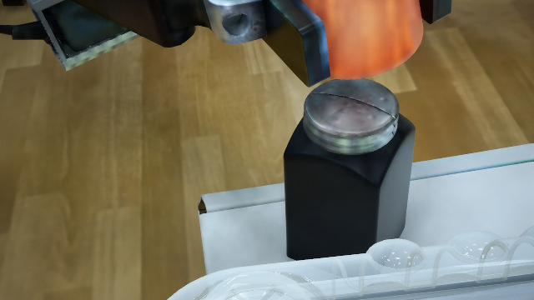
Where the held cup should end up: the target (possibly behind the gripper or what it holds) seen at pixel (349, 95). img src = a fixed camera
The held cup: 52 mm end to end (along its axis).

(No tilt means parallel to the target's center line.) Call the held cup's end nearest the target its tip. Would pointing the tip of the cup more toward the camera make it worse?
No
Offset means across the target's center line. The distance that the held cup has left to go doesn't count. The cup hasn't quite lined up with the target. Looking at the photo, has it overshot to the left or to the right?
It has overshot to the right.
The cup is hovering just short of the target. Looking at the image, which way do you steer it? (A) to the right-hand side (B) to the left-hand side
B
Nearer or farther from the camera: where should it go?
farther
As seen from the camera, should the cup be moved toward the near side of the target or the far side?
far
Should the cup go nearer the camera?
No
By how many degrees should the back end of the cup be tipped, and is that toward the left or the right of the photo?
5°, toward the right.
